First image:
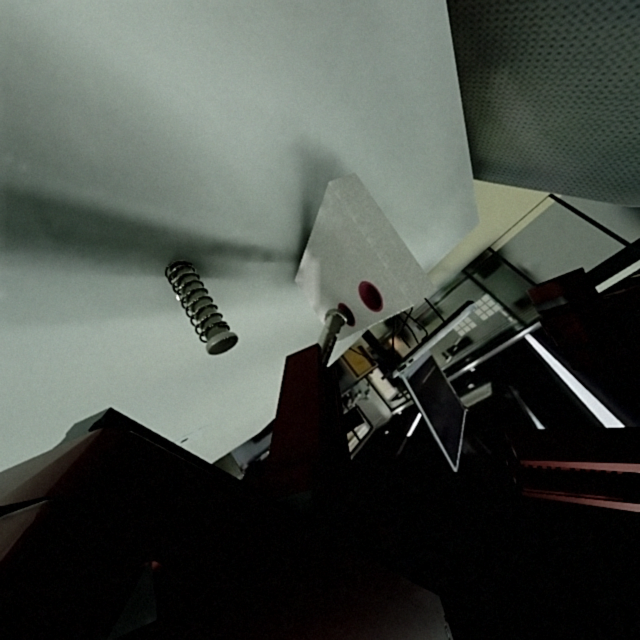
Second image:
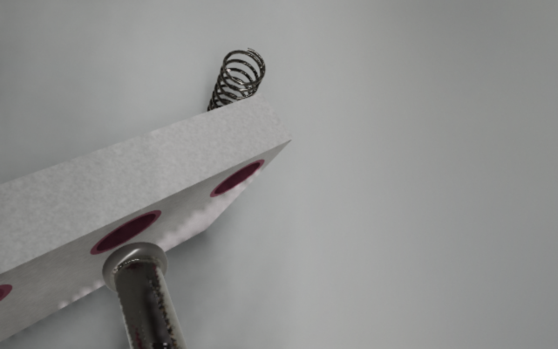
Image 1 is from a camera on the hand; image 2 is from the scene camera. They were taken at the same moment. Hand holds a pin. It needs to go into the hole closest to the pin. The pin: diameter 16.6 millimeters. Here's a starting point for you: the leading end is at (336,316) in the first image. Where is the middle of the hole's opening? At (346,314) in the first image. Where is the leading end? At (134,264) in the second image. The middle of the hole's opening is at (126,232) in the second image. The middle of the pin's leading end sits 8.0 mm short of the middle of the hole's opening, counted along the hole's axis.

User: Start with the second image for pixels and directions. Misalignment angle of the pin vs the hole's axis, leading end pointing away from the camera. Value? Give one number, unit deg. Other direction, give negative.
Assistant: 35

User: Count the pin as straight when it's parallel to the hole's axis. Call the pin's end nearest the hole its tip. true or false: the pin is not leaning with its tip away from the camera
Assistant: false

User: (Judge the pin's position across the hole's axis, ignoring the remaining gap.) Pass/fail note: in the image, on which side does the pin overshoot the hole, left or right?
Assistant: Left

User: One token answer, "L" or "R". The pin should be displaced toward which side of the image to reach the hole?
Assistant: R

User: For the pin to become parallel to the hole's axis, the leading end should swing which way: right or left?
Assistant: Left
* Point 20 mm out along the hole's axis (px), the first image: (324,328)
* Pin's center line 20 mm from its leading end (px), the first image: (328,336)
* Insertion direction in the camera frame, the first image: [0.81, -0.49, 0.34]
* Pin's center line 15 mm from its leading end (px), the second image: (147,307)
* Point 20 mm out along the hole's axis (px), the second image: (167,296)
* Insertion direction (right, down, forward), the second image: [-0.56, -0.81, 0.15]
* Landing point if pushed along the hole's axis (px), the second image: (118,238)
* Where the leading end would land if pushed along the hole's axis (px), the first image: (345,311)
